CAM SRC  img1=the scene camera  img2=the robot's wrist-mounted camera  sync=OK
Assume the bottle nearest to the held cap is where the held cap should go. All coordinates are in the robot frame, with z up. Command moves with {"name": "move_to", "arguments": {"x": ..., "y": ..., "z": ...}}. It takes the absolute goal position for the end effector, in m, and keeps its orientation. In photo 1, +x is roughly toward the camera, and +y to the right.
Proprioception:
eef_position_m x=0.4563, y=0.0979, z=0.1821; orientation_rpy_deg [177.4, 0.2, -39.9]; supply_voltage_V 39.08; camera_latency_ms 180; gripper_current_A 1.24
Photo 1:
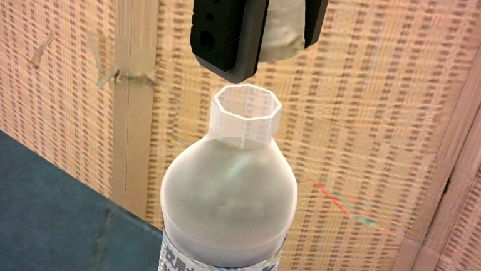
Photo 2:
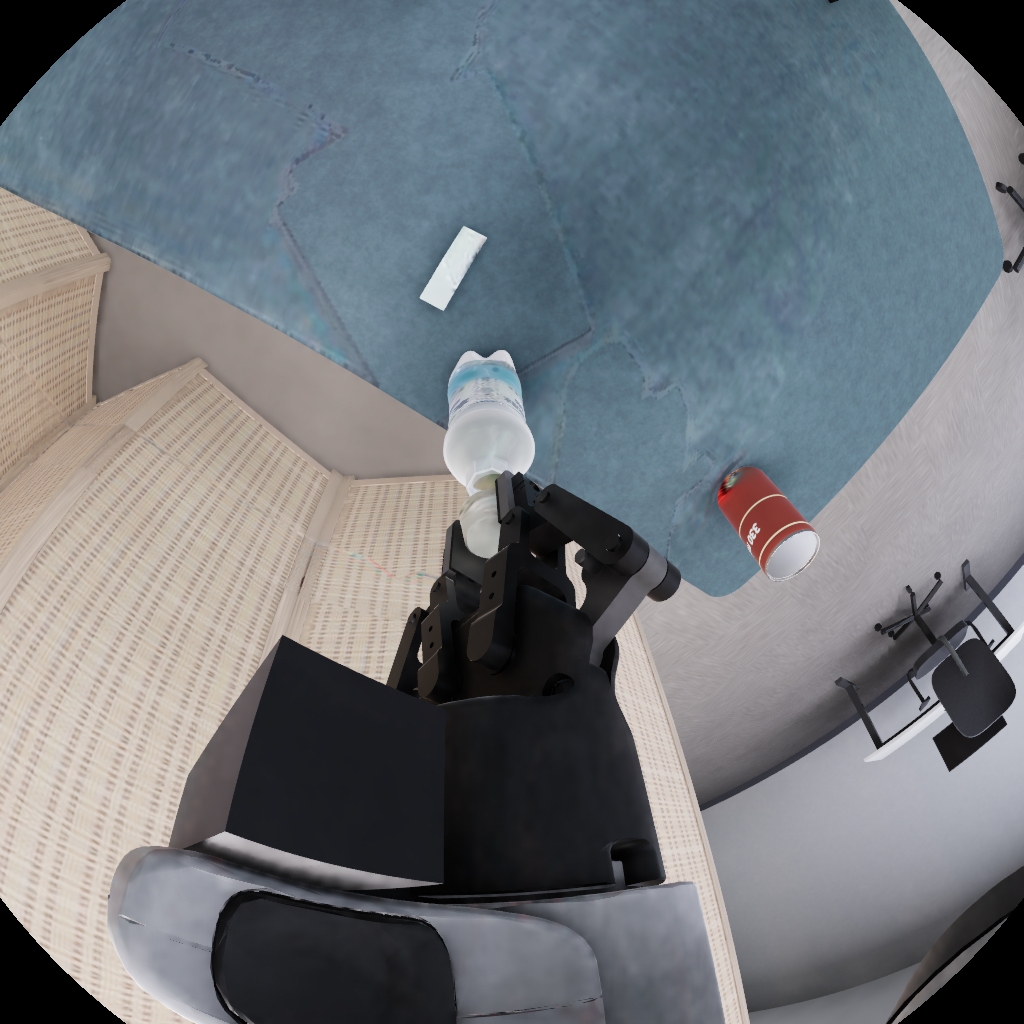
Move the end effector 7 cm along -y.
{"name": "move_to", "arguments": {"x": 0.4563, "y": 0.0279, "z": 0.1821}}

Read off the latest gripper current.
1.24 A
